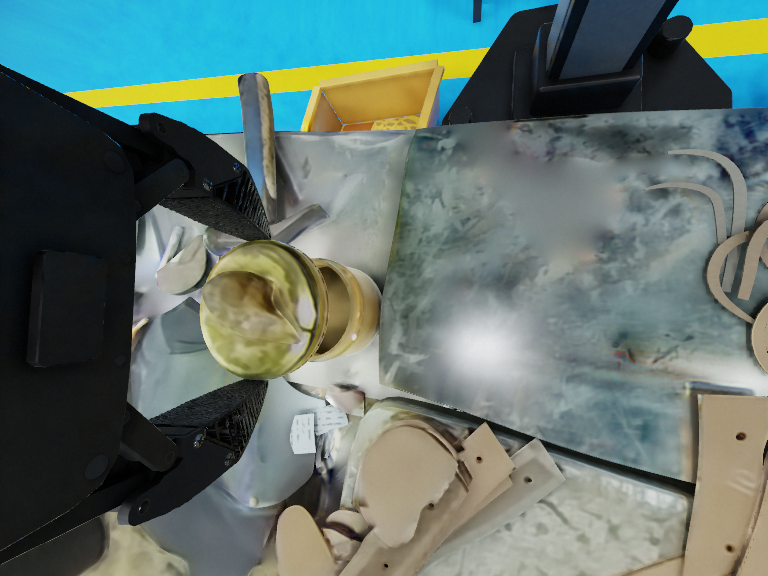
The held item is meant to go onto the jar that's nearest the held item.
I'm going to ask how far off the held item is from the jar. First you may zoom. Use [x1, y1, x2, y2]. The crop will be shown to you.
[140, 180, 400, 440]
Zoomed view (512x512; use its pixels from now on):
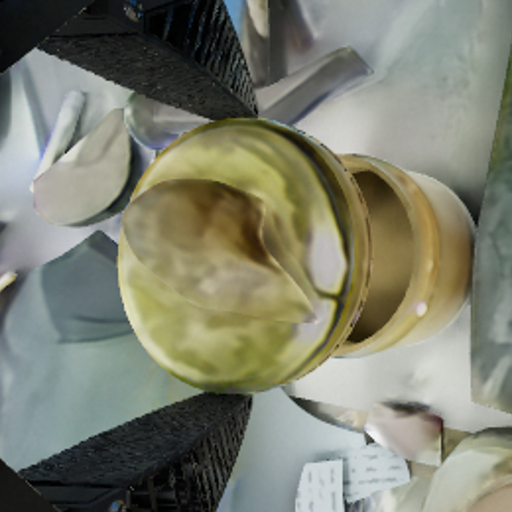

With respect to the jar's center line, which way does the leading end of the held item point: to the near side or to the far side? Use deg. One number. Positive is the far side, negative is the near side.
+1

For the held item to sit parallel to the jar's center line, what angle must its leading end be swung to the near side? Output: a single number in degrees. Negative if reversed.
+1

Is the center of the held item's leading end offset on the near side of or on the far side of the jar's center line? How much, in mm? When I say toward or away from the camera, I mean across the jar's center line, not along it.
0.0 mm

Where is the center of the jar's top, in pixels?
[324, 253]

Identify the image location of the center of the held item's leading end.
[250, 253]

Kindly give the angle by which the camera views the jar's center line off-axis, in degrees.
31 deg

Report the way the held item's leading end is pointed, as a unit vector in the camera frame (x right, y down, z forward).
[0.25, 0.07, 0.96]

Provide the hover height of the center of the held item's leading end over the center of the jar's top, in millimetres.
44.0 mm

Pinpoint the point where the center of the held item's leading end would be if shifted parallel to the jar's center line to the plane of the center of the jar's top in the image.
[324, 255]

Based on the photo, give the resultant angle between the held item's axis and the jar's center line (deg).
1 deg

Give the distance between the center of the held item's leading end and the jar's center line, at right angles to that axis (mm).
0.9 mm
